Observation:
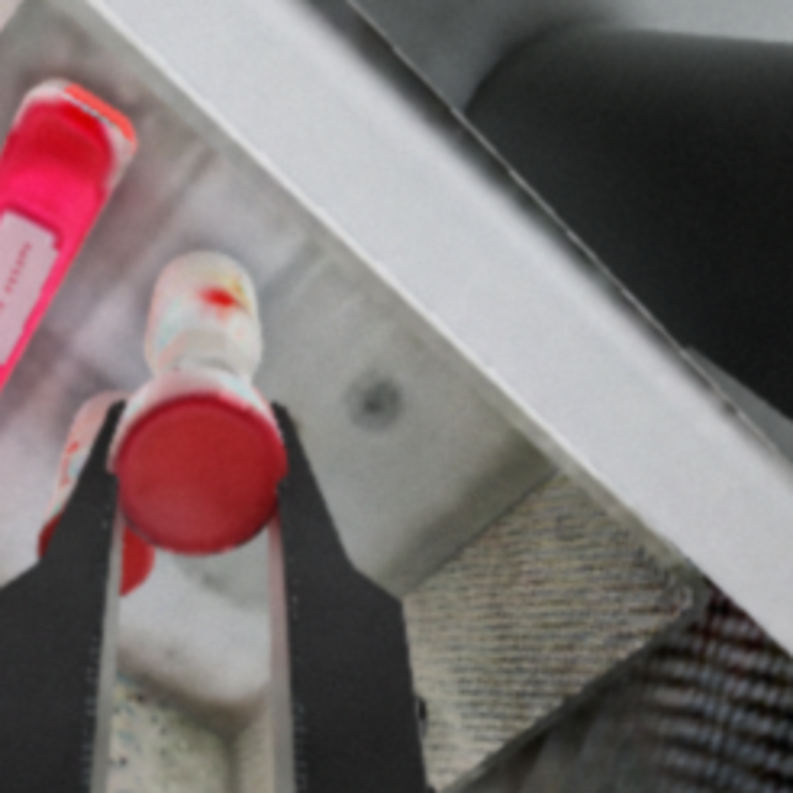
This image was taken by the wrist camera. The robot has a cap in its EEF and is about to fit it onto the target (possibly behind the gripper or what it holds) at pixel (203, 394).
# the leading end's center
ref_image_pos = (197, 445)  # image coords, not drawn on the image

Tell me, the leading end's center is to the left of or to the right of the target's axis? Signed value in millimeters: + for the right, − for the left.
-0.7

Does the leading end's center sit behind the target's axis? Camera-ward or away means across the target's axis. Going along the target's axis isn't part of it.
No

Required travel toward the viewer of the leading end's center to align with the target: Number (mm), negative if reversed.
-7.4

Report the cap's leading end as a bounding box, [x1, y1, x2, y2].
[115, 365, 279, 521]

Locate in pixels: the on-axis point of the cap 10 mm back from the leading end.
(197, 470)

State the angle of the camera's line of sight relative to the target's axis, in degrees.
24°

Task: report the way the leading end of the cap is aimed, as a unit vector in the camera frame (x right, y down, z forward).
[-0.02, -0.30, 0.95]

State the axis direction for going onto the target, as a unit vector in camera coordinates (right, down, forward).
[-0.01, -0.45, 0.90]

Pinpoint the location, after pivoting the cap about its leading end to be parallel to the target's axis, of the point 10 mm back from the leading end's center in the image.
(197, 481)

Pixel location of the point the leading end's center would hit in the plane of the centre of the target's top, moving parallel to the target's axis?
(200, 355)
